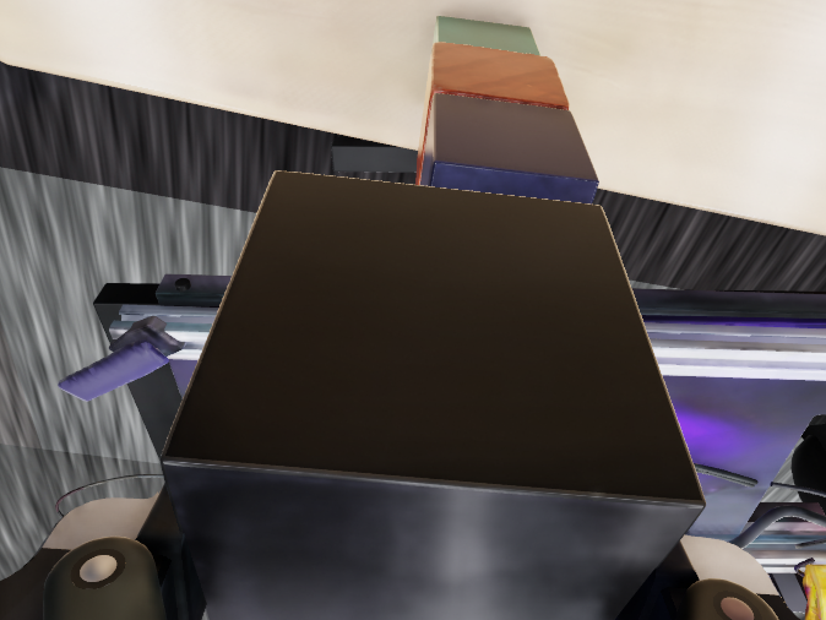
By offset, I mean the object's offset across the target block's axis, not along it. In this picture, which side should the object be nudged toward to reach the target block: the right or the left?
It should be nudged toward the right.
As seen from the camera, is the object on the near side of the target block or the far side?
near
